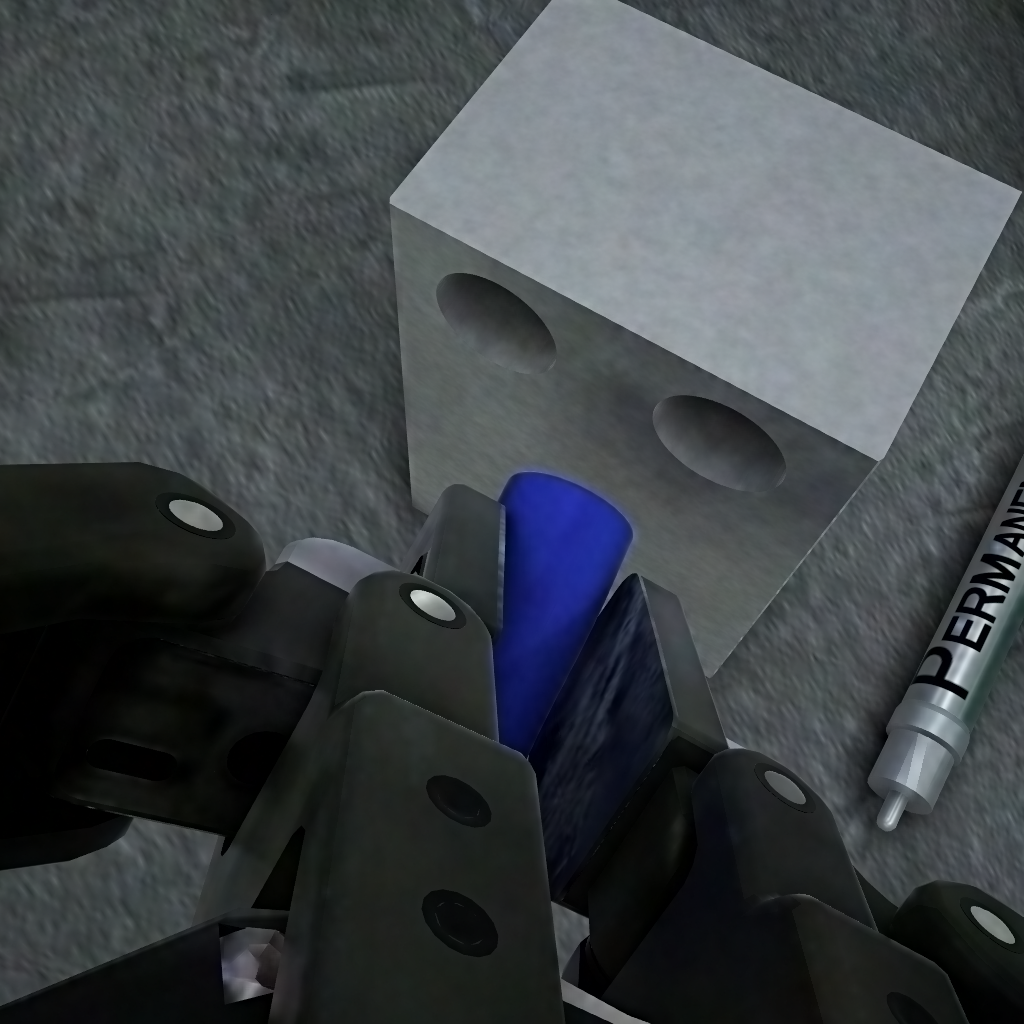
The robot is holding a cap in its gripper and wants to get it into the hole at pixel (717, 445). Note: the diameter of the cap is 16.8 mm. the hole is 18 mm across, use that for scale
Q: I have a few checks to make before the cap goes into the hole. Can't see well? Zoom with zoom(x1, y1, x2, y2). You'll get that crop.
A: zoom(330, 220, 900, 790)
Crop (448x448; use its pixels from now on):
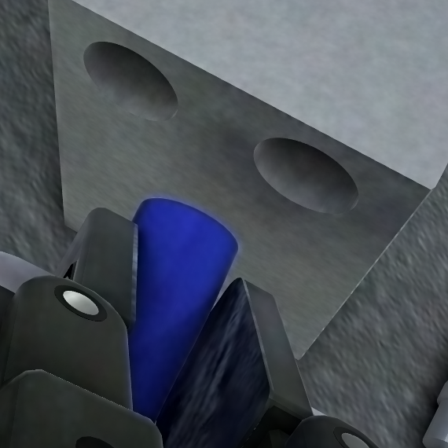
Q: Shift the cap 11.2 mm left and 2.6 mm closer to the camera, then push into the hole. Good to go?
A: Not yet. That move goes the wrong way. Swing the cap's rear end 6° left and 4° closer to the camera, pivoting on its leading end. Move the cap 11.2 mm right and 2.6 mm closer to the camera. Then push it straight in.
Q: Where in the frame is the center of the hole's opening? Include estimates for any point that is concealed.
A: (304, 177)
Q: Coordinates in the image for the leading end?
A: (190, 224)
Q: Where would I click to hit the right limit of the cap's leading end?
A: (239, 248)
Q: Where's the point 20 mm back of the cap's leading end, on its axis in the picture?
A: (134, 340)
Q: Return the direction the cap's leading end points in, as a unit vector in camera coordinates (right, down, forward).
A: [0.43, -0.85, 0.30]
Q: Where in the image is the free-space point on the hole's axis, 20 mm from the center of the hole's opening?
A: (244, 278)
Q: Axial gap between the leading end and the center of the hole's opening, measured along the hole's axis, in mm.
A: 16.0 mm
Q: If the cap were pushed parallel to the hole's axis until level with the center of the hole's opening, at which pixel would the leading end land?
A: (239, 147)
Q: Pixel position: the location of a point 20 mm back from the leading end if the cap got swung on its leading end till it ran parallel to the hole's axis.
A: (122, 330)
